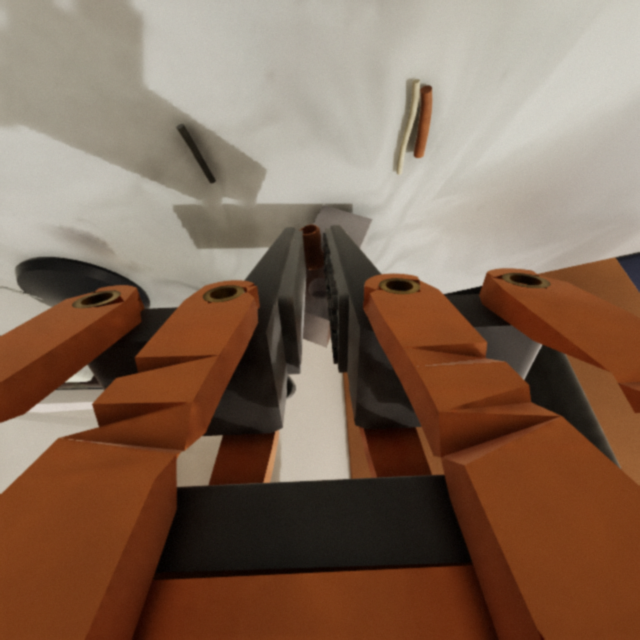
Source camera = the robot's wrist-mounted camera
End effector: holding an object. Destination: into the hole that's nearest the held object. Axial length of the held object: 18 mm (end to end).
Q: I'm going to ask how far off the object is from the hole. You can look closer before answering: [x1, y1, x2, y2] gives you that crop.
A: [270, 230, 370, 330]
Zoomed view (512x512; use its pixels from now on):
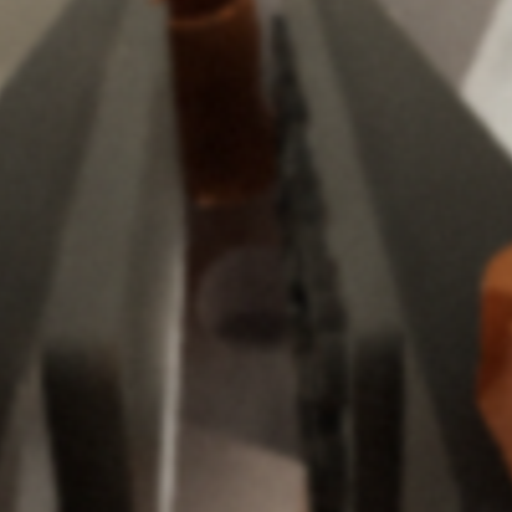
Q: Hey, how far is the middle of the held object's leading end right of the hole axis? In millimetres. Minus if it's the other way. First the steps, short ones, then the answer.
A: Leading end at [234, 180], hole at [259, 294]
Gap along the axis ≈ 3.7 mm
Pushed straight in, it lands at [235, 207]
Its miss has a component of 24.8 px left
Scale that way ≈ 11.51 px/mm
Offset = 24.8 / 11.51 = 2.2 mm
Answer: -2.2
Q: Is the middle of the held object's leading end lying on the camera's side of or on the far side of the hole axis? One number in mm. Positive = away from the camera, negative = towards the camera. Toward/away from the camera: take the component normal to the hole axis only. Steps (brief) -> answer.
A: Leading end at [234, 180], hole at [259, 294]
Gap along the axis ≈ 3.7 mm
Pushed straight in, it lands at [235, 207]
Its miss has a component of 86.4 px away from the camera
Scale that way ≈ 9.5 px/mm
Offset = 86.4 / 9.5 = 9.1 mm
Answer: 9.1
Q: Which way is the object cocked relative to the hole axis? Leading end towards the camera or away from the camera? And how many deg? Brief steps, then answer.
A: Leading end at [234, 180]
10 mm back along its center line: [216, 81]
If it were straight, that would be at [234, 100]
The difference has a component of 22.0 px away from the camera
At about 9.71 px/mm, that's 22.0 / 9.71 = 2.3 mm
Its tail end leans asin(2.3 / 10) = 13° that way, so its leading end points towards the camera
Answer: towards, 13°
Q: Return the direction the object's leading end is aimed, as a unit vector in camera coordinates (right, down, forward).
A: [0.14, 0.63, 0.76]
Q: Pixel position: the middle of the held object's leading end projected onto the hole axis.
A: [259, 269]
